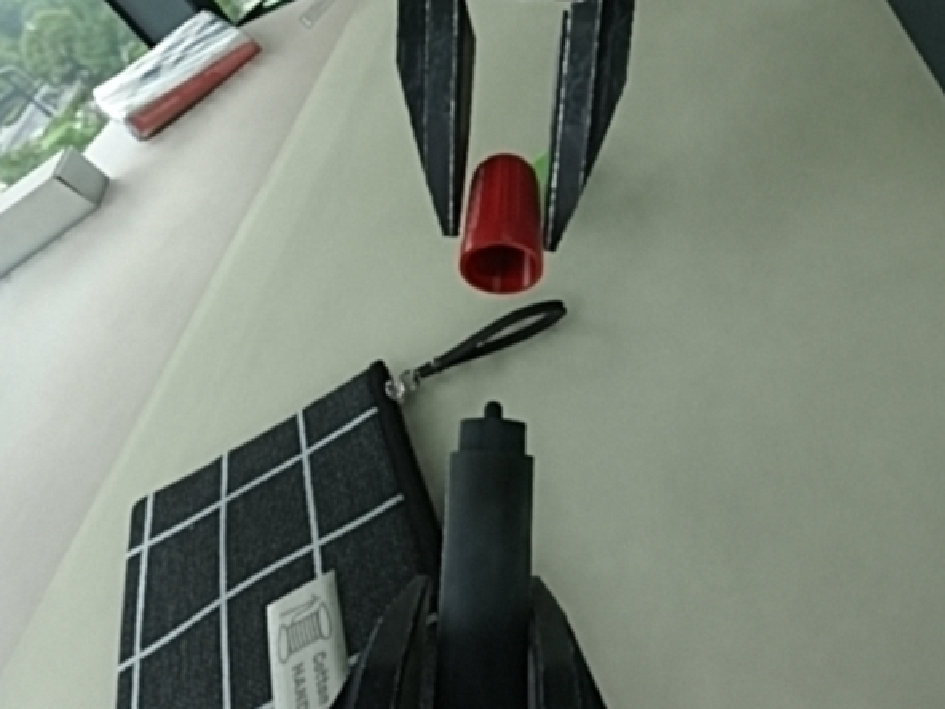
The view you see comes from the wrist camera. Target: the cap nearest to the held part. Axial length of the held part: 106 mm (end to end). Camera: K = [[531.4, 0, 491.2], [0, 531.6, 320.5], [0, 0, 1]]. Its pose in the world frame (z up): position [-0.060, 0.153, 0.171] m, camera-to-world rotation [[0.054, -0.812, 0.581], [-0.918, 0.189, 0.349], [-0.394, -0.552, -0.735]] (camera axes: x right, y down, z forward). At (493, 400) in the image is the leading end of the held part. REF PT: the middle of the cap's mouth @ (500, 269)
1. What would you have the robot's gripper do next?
Swing the held part's tail end 15 degrees toward the camera, pivoting on its leading end. Move the held part 1.8 cm toward the camera. Then push it straight in.
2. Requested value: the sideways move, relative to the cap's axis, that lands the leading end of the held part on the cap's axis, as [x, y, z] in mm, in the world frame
[-0.3, -7.4, 15.9]
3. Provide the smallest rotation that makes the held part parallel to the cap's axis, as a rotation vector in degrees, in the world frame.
[0, 14, 6]
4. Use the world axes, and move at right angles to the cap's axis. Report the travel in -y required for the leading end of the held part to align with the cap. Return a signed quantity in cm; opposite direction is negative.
0.7
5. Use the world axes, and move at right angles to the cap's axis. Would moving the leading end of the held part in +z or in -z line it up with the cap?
+z
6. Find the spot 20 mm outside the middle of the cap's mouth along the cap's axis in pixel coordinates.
(497, 343)
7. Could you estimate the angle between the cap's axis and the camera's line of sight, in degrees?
50 degrees
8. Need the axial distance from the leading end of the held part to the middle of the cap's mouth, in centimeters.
2.4 cm
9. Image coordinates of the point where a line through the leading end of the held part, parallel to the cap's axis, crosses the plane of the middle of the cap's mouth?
(497, 314)
